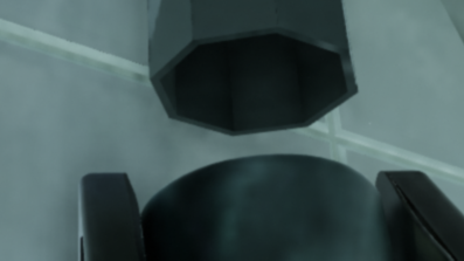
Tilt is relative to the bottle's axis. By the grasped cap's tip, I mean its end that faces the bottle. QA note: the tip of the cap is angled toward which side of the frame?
Left
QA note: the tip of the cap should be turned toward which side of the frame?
Right
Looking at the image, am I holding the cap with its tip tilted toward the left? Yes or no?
Yes
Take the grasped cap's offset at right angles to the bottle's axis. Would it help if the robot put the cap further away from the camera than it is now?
No
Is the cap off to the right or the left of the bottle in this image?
The left
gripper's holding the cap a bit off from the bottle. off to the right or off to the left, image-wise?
to the left
